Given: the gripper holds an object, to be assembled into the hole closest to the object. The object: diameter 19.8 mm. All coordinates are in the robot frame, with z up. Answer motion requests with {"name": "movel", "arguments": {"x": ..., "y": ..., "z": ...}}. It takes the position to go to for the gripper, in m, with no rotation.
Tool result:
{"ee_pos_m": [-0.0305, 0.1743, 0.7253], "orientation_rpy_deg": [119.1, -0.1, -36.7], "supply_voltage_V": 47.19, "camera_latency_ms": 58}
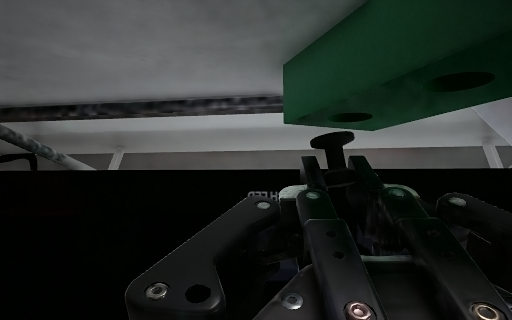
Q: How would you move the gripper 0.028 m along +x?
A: {"name": "movel", "arguments": {"x": -0.0025, "y": 0.1743, "z": 0.7253}}
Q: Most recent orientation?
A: [119.1, -0.1, -36.7]
